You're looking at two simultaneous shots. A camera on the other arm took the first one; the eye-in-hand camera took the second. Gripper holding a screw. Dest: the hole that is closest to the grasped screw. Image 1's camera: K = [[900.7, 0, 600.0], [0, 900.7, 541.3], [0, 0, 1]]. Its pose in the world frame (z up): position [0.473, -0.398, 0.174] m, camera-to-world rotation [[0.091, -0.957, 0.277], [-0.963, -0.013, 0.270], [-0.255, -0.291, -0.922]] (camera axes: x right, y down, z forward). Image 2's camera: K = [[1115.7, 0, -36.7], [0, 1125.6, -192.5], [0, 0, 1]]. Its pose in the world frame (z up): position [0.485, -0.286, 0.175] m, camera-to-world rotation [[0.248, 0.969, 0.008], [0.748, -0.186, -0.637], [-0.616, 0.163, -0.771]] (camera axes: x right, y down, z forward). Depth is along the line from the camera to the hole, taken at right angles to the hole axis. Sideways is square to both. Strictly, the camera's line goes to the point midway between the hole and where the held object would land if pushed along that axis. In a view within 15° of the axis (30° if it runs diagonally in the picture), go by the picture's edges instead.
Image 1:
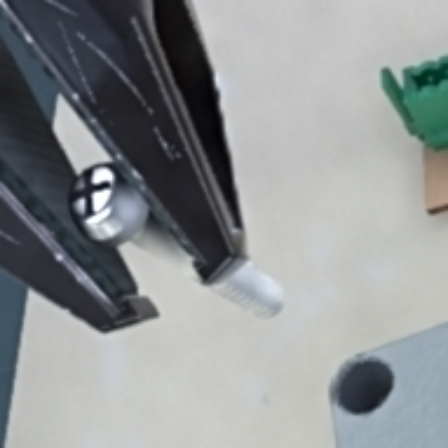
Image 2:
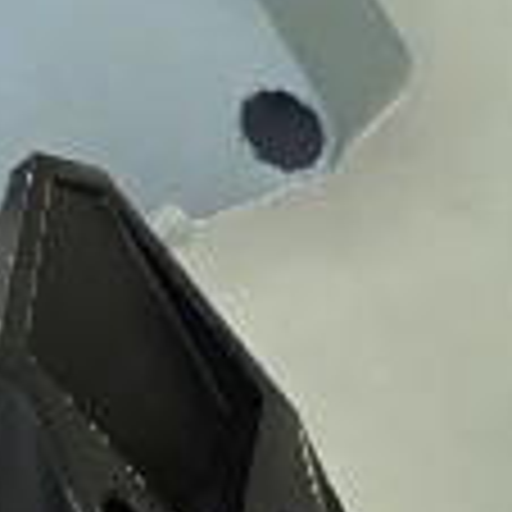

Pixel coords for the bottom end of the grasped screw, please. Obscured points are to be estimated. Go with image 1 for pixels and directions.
(272, 302)

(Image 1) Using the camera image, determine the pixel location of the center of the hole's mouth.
(364, 385)

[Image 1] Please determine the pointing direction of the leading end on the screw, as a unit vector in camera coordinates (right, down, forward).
[0.29, 0.13, 0.95]

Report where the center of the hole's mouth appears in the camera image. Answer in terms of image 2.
(280, 131)

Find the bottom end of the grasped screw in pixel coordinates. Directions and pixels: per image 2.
(173, 226)

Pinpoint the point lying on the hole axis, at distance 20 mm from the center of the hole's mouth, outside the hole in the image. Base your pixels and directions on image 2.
(181, 227)

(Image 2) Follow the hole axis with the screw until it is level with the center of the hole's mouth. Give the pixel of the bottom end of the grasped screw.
(276, 127)

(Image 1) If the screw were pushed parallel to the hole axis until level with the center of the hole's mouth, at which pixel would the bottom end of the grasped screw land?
(366, 387)

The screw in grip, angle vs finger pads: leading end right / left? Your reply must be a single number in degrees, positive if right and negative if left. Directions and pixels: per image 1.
9

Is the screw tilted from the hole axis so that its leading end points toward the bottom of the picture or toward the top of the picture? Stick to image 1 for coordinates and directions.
up

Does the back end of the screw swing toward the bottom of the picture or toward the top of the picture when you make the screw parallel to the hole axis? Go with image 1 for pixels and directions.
up
